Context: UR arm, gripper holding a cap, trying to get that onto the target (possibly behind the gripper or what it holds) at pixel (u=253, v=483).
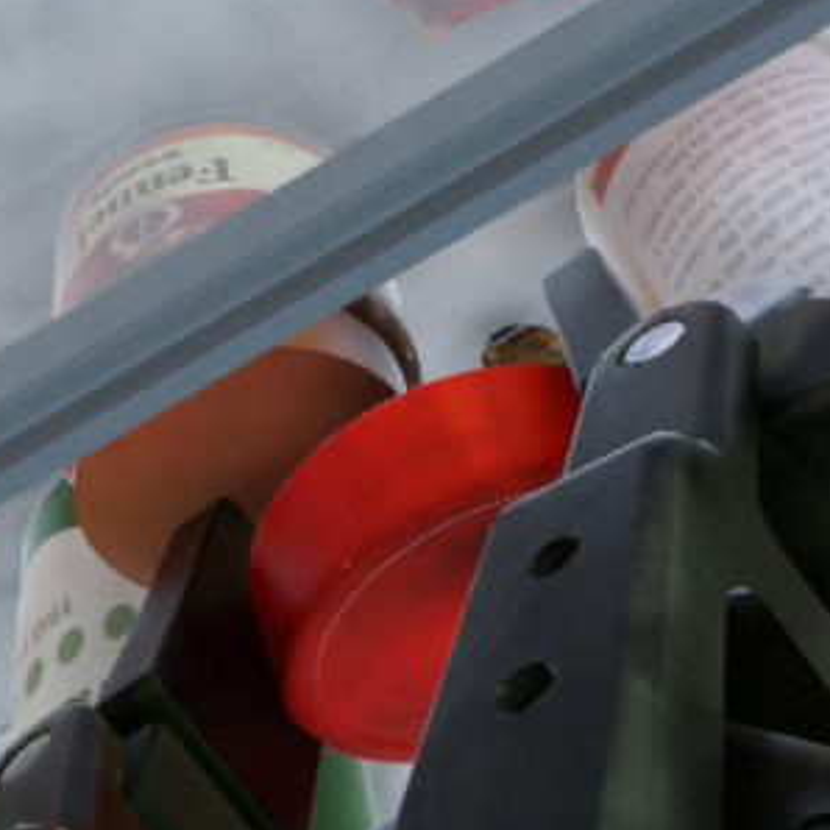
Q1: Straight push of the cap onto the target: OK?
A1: No. Swing the cap's tail end 6° left and 5° toward the camera, pivoting on its leading end. Move the cap 20.4 mm left and 2.2 mm away from the camera. Then slide it straight on.
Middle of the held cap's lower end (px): (458, 524)
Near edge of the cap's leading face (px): (436, 376)
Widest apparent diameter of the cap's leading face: 433 px
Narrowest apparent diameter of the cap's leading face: 260 px
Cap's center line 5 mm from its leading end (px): (476, 562)
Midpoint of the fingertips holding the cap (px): (433, 451)
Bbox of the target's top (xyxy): [73, 345, 424, 604]
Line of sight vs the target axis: 45°
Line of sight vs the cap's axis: 55°
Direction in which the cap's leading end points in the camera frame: [-0.30, -0.56, 0.77]
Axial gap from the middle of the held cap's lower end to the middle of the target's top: 15.0 mm
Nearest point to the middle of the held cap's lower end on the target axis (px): (269, 588)
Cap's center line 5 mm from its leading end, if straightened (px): (470, 561)
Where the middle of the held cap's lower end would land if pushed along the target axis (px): (425, 425)
